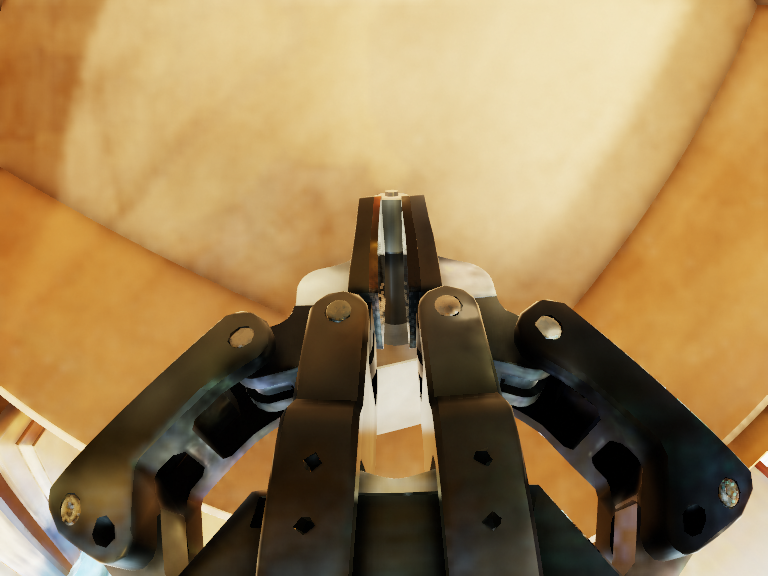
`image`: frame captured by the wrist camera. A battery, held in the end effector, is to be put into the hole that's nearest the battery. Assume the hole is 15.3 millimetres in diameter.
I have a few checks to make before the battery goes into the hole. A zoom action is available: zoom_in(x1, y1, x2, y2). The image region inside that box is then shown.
zoom_in(310, 220, 490, 400)
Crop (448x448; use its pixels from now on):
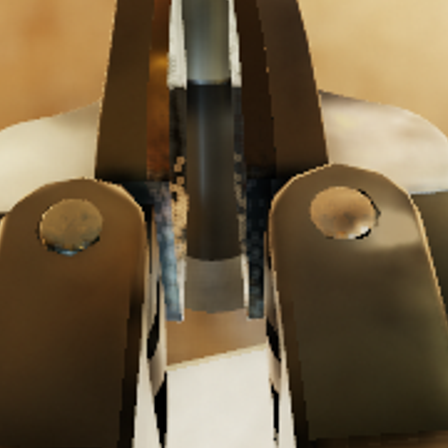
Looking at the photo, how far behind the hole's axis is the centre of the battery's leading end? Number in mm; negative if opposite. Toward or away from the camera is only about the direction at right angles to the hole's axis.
2.7
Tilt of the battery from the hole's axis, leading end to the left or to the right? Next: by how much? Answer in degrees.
Left, 1°
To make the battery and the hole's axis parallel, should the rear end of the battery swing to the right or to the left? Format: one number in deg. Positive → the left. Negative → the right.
1
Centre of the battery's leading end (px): (213, 245)
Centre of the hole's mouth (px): (218, 278)
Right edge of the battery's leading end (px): (252, 243)
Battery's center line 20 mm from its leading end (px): (209, 113)
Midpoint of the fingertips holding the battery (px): (205, 9)
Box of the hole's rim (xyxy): [162, 247, 273, 312]
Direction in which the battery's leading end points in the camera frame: [0.04, 0.87, 0.48]
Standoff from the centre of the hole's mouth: 3.8 mm
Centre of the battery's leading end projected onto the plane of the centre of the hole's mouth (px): (214, 267)
